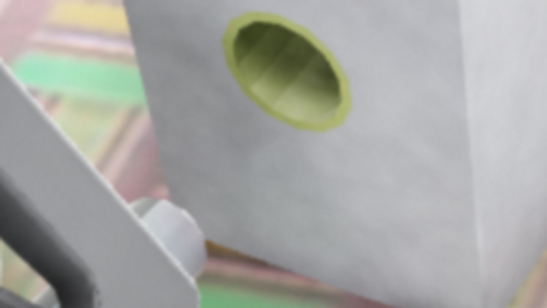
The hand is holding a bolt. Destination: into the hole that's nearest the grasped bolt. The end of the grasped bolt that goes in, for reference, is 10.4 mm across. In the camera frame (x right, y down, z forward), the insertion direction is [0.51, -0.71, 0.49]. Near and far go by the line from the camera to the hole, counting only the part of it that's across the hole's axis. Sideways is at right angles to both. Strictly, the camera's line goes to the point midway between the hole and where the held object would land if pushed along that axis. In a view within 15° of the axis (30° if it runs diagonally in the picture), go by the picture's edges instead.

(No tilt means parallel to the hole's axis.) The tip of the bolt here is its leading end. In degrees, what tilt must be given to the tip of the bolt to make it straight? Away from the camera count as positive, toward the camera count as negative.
-6°
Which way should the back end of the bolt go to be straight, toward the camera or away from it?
Away from the camera, by 6°.
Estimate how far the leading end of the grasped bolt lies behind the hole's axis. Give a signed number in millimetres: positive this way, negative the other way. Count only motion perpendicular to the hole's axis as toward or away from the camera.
6.3
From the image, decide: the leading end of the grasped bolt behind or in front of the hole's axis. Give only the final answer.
behind
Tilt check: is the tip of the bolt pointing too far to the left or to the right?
right
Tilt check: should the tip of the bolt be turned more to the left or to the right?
left
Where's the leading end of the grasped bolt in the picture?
(172, 231)
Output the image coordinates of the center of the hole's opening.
(286, 72)
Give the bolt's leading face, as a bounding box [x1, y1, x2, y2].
[133, 191, 213, 270]
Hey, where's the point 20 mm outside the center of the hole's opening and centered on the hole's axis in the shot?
(187, 191)
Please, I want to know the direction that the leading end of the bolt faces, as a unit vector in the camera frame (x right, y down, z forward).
[0.51, -0.63, 0.59]
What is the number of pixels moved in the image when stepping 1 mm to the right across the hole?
9.2
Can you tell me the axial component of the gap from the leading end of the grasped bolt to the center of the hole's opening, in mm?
21.2
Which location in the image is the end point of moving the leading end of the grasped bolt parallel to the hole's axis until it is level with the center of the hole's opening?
(275, 107)
